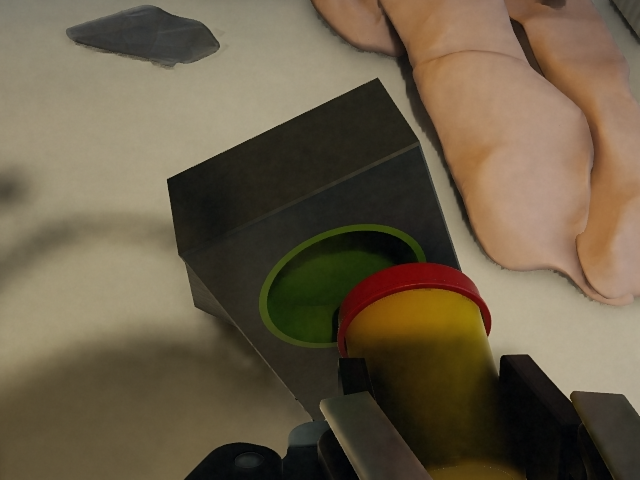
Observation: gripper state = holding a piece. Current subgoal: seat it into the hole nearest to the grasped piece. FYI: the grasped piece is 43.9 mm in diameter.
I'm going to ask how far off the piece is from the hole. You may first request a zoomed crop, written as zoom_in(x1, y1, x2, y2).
zoom_in(160, 100, 540, 480)
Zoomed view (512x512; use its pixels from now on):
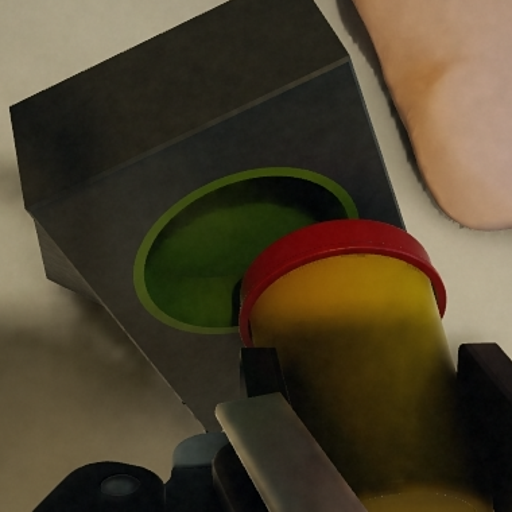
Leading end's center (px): [335, 284]
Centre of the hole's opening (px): [248, 257]
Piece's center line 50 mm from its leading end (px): [384, 498]
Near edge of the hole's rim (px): [215, 189]
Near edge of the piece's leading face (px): [311, 222]
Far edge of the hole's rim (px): [277, 314]
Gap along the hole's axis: 4.9 mm
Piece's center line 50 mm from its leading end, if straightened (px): [433, 489]
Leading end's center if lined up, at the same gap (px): [255, 274]
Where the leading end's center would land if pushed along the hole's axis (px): [327, 268]
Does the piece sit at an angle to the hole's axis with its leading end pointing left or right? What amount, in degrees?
Right, 10.0°
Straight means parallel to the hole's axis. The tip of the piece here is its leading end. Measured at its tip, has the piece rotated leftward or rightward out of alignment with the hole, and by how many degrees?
Rightward, 10.0°
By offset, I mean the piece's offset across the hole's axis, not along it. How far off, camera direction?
14.1 mm too far from the camera.
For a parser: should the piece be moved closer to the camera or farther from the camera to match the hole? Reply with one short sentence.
It should be moved closer to the camera.
